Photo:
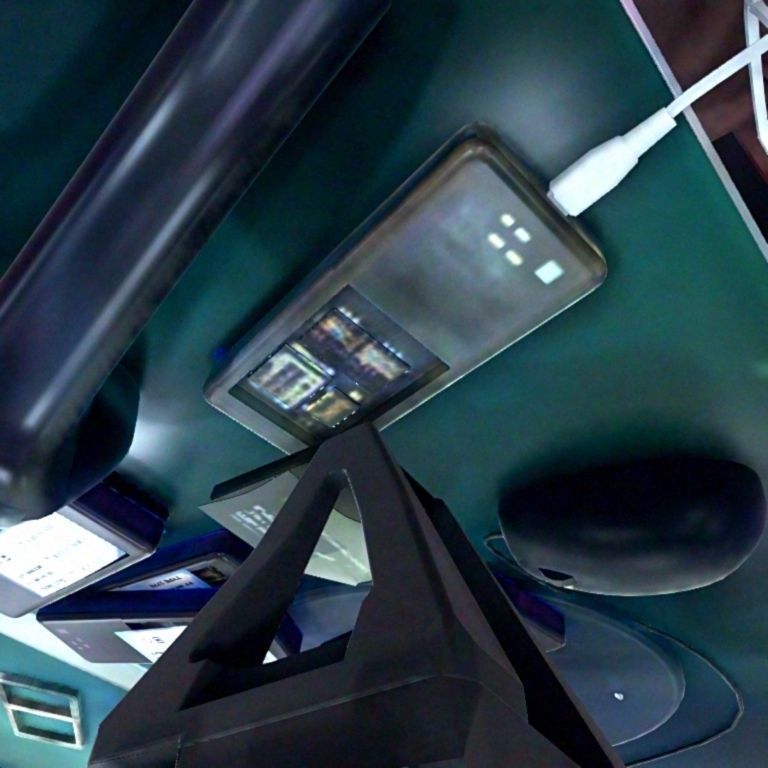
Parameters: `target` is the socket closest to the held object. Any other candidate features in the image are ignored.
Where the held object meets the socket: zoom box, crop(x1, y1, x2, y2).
crop(120, 180, 540, 600)
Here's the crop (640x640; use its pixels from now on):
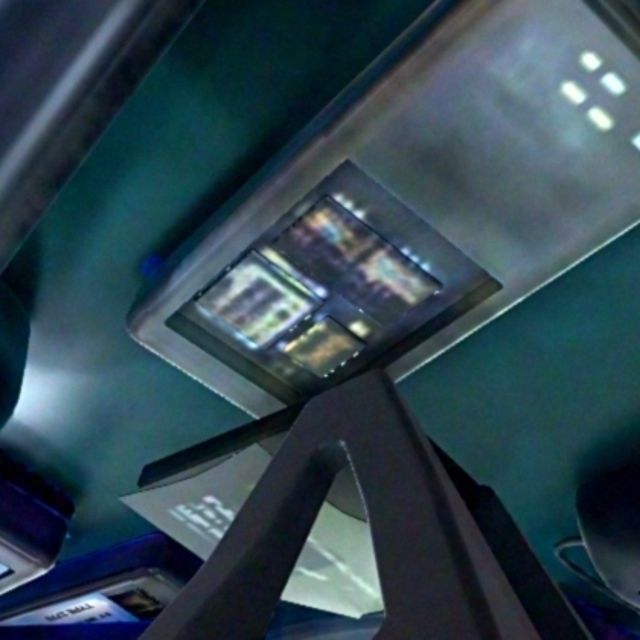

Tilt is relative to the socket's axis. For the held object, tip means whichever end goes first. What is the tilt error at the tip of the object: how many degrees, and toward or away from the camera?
2° toward the camera

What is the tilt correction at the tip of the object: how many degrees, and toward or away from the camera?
2° away from the camera

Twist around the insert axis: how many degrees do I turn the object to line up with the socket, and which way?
11°, counterclockwise

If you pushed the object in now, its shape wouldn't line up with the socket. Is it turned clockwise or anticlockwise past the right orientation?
It's turned clockwise past it.

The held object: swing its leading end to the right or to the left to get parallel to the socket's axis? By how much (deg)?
0°

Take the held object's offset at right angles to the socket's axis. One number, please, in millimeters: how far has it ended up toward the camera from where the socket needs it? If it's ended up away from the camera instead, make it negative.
-19.6 mm

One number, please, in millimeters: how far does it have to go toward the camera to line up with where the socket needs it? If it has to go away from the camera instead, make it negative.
+19.6 mm

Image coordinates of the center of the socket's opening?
(325, 305)

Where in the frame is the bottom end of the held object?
(309, 474)

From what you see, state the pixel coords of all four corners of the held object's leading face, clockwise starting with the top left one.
(142, 463), (364, 372), (484, 486), (265, 554)

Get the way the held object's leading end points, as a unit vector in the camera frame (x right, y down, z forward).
[0.13, -0.70, 0.70]

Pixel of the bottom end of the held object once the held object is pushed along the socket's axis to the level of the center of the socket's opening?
(331, 380)

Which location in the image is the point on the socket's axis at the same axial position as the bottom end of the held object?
(300, 400)
